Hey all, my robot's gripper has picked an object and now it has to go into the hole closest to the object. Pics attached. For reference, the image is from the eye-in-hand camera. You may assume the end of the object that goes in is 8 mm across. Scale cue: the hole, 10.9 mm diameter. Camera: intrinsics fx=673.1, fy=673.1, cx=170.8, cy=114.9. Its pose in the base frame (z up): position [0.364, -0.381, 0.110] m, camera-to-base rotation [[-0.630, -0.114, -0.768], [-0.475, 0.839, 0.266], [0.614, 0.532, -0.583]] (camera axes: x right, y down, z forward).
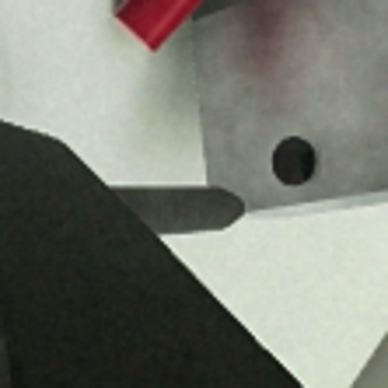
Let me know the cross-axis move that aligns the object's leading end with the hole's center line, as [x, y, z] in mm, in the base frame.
[0.0, -7.2, -7.8]

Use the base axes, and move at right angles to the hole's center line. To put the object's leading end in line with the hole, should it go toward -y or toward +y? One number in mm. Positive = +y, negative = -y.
-7.2

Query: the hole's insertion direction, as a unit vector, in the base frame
[-1.00, 0.00, 0.00]

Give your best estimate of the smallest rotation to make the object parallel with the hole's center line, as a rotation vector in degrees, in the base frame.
[0, 1, -2]

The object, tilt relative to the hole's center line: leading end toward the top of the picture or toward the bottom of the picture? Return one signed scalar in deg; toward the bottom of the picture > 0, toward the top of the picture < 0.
-2

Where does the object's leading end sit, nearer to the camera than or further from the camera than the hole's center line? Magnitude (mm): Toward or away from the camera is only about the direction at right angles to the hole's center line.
2.7 mm nearer

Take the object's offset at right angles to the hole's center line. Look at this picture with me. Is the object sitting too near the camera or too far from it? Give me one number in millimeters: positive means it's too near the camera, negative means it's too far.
+2.7 mm

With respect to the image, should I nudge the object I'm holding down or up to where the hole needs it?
up

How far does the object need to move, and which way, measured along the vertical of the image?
10.2 mm toward the top

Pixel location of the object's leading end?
[235, 208]

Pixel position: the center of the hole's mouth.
[293, 161]

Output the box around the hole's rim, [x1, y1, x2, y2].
[271, 136, 316, 186]

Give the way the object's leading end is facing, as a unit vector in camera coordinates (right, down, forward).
[0.64, 0.08, 0.77]

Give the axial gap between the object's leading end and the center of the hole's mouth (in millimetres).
25.8

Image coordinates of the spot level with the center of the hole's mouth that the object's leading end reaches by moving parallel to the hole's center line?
[302, 209]

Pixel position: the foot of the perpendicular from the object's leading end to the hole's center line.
[226, 152]
